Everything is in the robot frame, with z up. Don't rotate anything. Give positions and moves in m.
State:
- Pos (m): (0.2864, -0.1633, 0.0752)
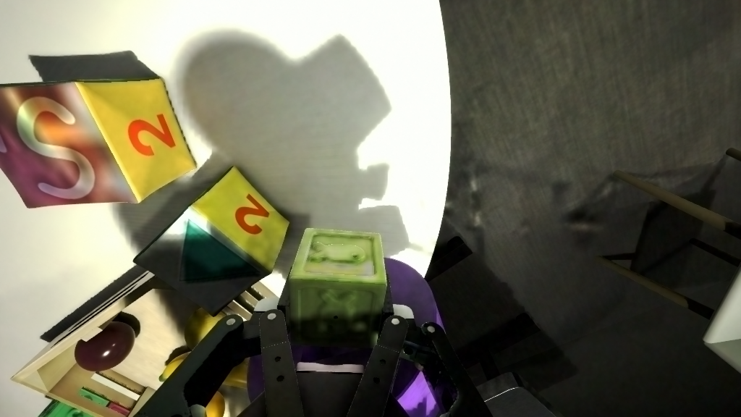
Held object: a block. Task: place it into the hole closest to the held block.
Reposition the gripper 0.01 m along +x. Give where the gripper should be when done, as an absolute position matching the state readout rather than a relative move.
(0.2964, -0.1633, 0.0752)
